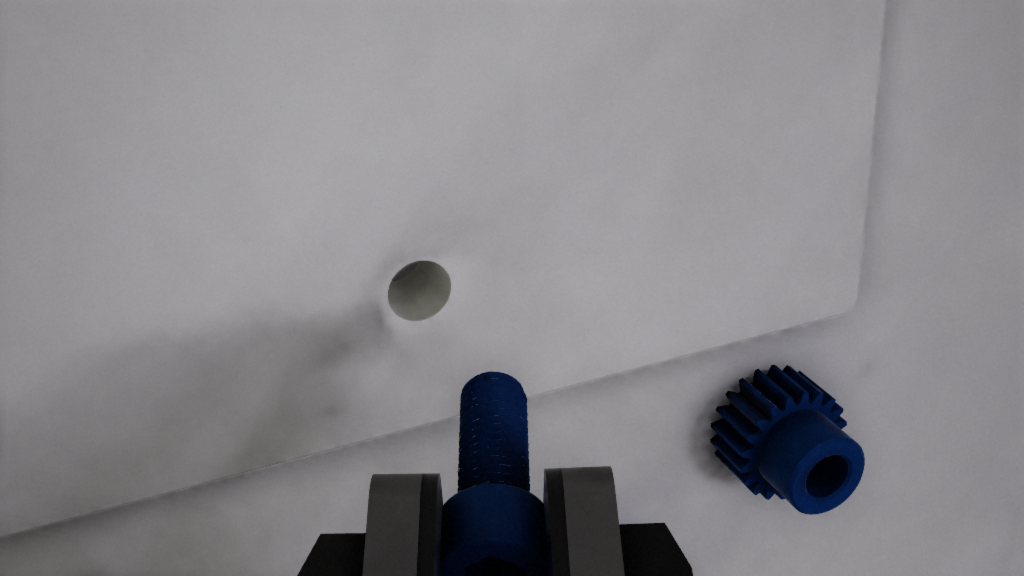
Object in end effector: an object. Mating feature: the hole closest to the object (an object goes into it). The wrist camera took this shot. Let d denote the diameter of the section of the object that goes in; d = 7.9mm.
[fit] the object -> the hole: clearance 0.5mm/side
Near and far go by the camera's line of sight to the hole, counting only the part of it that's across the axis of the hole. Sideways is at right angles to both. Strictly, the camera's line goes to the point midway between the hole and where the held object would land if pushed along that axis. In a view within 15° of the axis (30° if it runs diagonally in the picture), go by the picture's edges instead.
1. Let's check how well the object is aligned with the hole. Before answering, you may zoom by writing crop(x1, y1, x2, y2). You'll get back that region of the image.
crop(320, 166, 730, 576)
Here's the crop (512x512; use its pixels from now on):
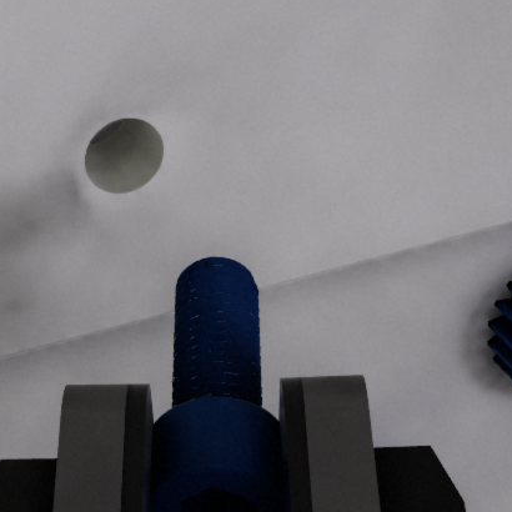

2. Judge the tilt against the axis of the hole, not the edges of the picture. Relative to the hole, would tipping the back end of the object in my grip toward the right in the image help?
Yes

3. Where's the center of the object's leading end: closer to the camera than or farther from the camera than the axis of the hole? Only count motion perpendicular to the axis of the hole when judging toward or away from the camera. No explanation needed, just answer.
Farther

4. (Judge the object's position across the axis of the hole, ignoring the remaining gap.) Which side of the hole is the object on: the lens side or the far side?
the far side
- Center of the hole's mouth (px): (124,156)
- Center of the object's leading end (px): (216,288)
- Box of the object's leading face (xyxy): [175, 256, 258, 318]
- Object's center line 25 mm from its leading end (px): (217,491)
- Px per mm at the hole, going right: 9.0

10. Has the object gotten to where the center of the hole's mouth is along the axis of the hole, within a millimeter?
No
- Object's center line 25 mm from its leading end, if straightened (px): (328,435)
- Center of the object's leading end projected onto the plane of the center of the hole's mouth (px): (127,169)
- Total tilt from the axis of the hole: 23.8°
